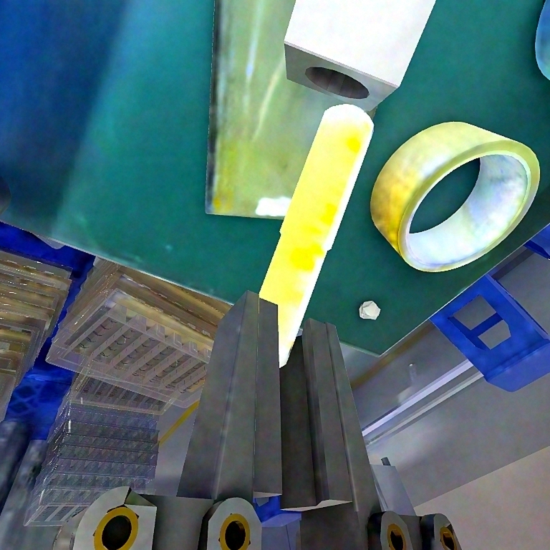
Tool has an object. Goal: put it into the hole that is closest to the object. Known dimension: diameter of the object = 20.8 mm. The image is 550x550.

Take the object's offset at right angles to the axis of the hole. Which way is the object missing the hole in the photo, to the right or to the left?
It's missing it to the right.
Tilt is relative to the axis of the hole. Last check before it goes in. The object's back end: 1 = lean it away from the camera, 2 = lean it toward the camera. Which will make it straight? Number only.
1
